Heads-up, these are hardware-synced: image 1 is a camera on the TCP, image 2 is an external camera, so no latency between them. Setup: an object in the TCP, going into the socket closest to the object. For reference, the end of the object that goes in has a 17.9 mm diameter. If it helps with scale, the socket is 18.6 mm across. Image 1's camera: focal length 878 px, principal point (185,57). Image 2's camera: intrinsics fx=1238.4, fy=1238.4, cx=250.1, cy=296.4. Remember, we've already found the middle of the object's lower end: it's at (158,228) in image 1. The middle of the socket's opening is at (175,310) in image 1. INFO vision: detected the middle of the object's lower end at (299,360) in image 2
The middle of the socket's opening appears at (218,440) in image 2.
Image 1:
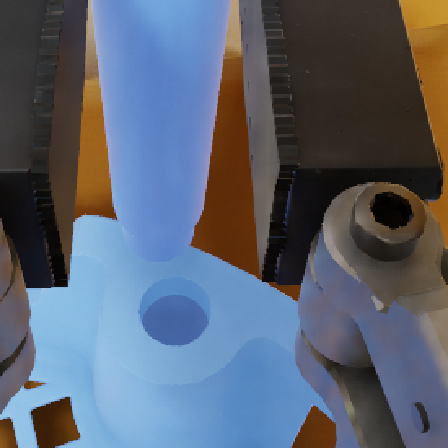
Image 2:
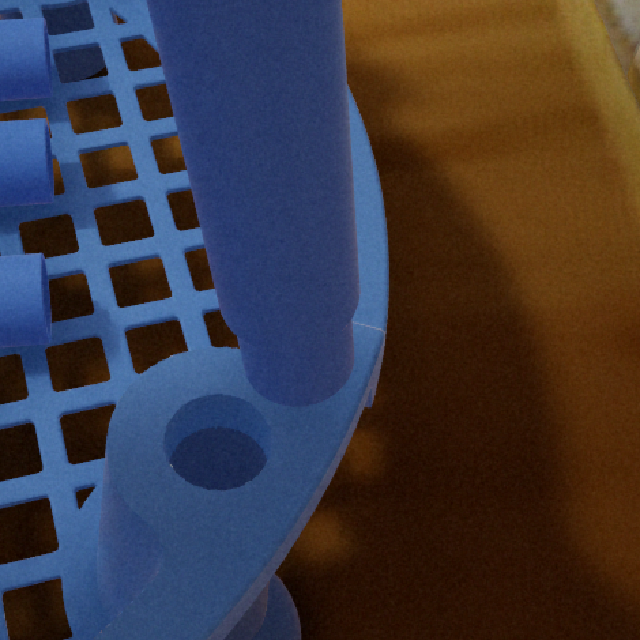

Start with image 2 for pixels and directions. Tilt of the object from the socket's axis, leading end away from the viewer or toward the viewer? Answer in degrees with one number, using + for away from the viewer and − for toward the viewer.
1

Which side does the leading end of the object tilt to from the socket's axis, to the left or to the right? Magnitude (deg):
7 degrees right

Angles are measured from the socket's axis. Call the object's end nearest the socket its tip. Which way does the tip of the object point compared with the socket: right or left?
Right

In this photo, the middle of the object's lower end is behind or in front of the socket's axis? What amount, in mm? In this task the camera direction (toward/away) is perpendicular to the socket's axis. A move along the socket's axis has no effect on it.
4.0 mm behind

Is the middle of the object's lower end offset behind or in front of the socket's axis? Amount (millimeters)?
4.0 mm behind

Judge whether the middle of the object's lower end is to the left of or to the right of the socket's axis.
right
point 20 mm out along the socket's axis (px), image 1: (174,278)
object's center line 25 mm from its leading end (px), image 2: (286,273)
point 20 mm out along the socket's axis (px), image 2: (218,382)
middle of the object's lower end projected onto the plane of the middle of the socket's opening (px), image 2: (292,424)
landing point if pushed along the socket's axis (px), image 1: (159,265)
